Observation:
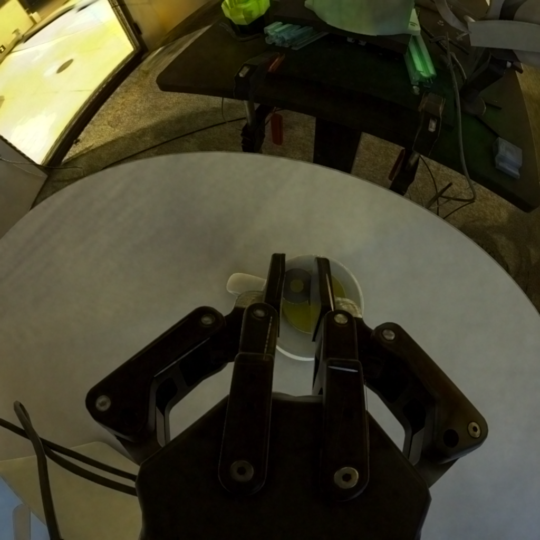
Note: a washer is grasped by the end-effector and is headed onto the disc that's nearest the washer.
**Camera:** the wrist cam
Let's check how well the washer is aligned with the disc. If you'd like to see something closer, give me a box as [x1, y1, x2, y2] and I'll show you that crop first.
[230, 220, 390, 380]
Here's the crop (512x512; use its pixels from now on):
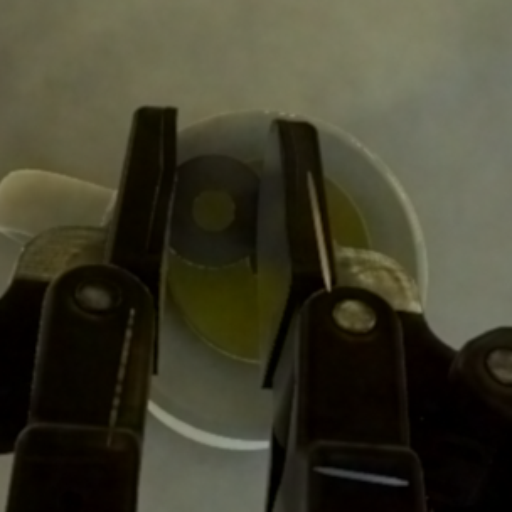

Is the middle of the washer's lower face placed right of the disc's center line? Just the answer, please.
No

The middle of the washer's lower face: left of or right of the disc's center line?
Left
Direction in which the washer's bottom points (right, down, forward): [0.02, 0.21, 0.98]
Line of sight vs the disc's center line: 8 deg
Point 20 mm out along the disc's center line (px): (277, 240)
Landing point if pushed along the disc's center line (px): (213, 221)
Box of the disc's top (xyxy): [166, 157, 372, 362]

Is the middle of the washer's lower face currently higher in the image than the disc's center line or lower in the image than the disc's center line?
Higher

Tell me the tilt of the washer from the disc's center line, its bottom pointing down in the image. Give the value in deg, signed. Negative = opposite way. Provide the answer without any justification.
-2
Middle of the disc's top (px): (270, 258)
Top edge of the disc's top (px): (266, 156)
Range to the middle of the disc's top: 15.7 cm
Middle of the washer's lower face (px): (212, 212)
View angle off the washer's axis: 10 deg
